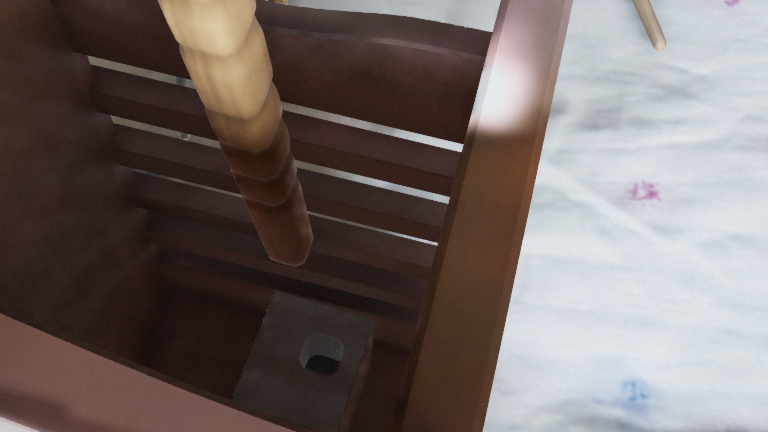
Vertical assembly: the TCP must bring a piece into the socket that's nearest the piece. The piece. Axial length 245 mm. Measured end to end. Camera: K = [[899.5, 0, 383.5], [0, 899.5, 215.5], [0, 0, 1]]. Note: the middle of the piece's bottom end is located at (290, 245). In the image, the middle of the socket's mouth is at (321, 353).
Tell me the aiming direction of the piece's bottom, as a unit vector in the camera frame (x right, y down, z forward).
[0.00, 0.33, 0.94]
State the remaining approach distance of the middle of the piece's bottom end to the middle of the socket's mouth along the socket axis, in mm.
33.0 mm
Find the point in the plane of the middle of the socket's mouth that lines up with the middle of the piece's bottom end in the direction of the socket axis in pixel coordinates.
(297, 318)
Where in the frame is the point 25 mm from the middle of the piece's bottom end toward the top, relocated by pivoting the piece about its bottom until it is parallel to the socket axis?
(282, 167)
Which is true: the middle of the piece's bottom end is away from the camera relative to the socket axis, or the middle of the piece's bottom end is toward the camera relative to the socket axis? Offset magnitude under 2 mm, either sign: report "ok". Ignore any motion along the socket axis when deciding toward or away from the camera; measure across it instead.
Away
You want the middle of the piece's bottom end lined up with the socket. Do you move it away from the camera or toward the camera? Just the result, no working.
Toward
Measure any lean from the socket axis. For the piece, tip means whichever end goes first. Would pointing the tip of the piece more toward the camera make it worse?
No
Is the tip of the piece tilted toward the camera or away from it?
away
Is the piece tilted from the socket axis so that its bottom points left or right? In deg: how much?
4 deg right
